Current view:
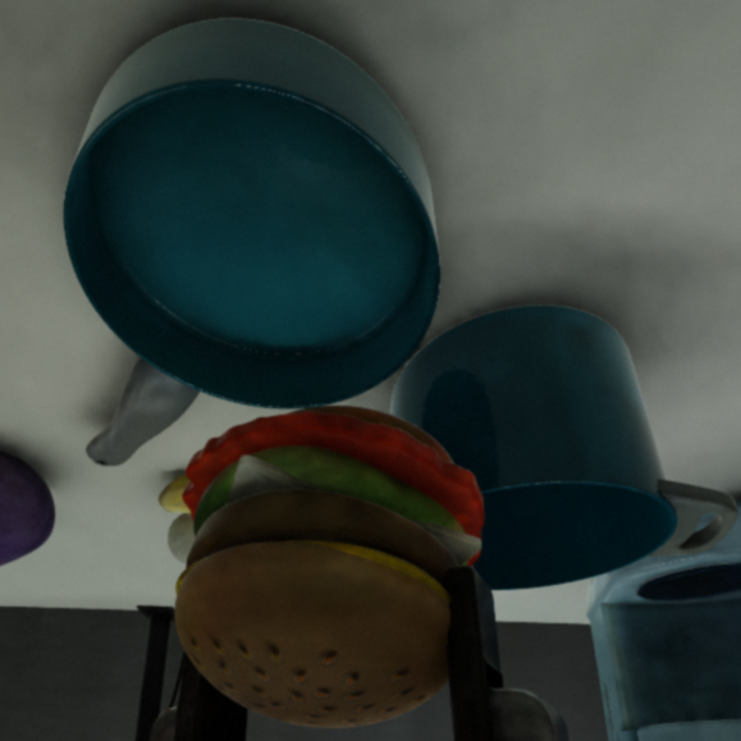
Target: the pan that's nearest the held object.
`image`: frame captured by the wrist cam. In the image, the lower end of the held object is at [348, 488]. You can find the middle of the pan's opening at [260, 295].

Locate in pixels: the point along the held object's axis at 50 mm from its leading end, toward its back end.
[316, 647]
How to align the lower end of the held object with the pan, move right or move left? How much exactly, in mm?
Left, 29 mm
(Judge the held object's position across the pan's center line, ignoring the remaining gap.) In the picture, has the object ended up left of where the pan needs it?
No
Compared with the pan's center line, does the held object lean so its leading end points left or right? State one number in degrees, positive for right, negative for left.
9
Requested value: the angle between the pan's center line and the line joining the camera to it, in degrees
42°
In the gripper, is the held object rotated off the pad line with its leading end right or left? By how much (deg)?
Right, 3°
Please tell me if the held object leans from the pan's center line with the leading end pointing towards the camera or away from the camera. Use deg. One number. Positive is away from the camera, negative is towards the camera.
12
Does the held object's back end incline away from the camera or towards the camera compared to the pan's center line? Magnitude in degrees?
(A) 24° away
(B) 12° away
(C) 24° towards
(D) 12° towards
D
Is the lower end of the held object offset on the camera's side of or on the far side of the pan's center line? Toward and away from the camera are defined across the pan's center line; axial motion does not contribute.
Far side
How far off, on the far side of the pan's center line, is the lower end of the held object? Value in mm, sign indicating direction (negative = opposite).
4
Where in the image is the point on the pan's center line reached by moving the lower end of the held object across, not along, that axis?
[244, 474]
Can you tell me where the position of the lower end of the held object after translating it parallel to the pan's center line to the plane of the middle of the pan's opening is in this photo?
[350, 314]
